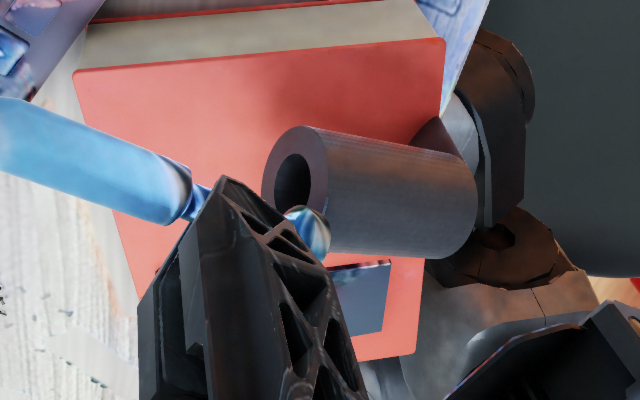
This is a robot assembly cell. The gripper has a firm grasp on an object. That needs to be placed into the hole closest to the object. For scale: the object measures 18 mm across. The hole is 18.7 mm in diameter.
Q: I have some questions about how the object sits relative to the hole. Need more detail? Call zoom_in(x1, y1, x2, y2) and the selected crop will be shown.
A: zoom_in(120, 20, 500, 400)
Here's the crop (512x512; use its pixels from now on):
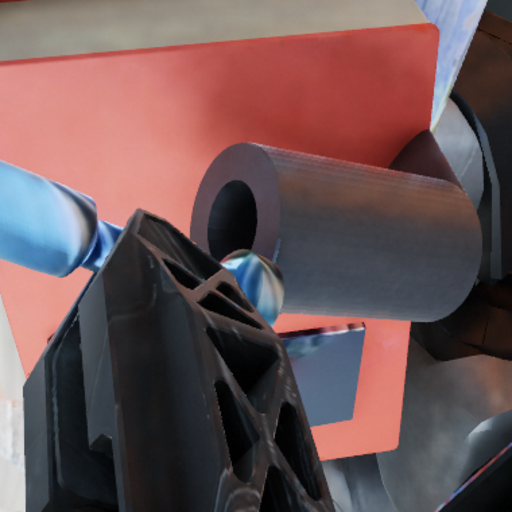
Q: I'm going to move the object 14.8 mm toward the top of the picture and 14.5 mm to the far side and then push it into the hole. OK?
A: Not yet. Swing the object's tail end 14.2 degrees toward the bottom of the picture and 2.3 degrees to the far side, pivoting on its leading end. Then make that move, and slide it straight in.
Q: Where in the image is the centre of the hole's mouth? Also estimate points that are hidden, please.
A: [231, 225]
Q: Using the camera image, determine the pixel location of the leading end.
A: [253, 303]
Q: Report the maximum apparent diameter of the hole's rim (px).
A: 92 px
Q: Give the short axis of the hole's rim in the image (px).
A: 49 px
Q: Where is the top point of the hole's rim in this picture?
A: [235, 179]
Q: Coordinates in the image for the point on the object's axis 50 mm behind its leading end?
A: [10, 209]
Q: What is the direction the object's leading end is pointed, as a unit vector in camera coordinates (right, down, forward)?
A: [0.74, 0.33, 0.58]
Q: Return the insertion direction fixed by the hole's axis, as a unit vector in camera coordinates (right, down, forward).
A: [0.82, 0.10, 0.57]
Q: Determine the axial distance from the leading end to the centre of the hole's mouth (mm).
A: 2.5 mm
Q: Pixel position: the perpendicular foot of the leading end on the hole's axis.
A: [220, 224]
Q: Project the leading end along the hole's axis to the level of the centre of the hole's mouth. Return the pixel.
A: [264, 304]
